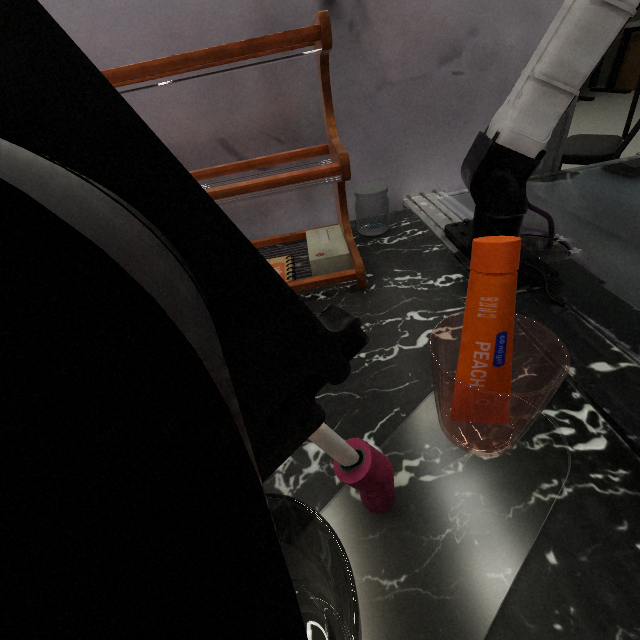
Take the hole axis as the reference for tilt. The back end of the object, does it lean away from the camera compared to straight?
Yes
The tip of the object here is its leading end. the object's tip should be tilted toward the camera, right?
no
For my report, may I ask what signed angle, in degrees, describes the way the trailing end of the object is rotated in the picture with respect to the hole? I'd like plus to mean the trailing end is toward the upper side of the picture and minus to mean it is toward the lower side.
+6°
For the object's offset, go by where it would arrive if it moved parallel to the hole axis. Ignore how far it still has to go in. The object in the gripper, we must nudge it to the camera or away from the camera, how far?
Away from the camera, 4 mm.
